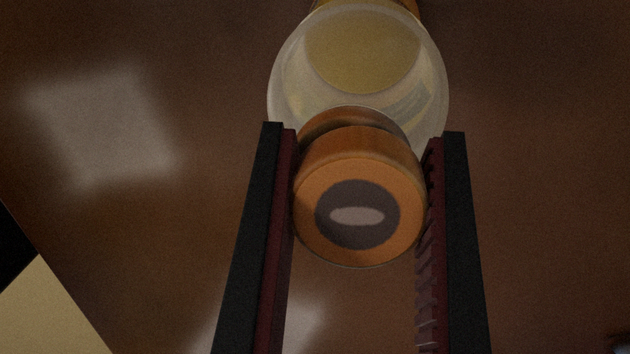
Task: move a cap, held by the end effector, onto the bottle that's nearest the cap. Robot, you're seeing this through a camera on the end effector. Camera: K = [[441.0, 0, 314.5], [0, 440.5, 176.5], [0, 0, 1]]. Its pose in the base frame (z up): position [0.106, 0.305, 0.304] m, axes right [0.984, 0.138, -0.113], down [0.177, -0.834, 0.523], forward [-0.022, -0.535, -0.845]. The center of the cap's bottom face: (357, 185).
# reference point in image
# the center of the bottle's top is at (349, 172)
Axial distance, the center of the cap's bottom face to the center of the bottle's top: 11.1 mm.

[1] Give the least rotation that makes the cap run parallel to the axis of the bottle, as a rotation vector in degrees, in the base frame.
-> [3, 0, 0]
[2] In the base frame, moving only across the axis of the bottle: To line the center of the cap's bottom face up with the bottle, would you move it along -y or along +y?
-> -y
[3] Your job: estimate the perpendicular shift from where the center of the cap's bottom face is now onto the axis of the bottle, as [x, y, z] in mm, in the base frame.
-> [-1.9, -3.5, 0.0]
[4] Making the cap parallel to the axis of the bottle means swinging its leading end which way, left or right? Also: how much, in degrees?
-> right, 1°
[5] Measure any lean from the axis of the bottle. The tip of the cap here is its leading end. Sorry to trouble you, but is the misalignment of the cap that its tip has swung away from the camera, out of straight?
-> Yes
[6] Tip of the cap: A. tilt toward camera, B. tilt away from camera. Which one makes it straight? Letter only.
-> A
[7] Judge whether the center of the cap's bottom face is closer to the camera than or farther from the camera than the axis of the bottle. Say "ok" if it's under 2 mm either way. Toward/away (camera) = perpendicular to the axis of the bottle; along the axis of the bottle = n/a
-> closer
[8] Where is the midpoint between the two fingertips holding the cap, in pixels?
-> (359, 158)
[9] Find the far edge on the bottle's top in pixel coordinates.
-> (346, 221)
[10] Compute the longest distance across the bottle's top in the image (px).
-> 121 px
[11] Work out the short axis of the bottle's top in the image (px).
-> 101 px
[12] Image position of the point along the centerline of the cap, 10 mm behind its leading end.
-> (357, 207)
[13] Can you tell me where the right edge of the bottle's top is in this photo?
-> (411, 177)
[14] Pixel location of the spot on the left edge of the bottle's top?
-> (290, 168)
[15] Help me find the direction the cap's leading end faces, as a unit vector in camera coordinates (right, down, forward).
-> [0.10, -0.49, 0.87]
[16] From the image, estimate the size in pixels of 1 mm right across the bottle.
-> 3.6
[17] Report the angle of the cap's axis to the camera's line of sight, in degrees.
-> 30°
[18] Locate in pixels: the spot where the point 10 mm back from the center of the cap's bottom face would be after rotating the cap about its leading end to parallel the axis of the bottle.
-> (356, 208)
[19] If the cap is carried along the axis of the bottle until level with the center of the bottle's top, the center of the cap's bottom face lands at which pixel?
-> (359, 163)
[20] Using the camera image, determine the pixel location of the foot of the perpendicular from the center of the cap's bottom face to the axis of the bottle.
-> (347, 195)
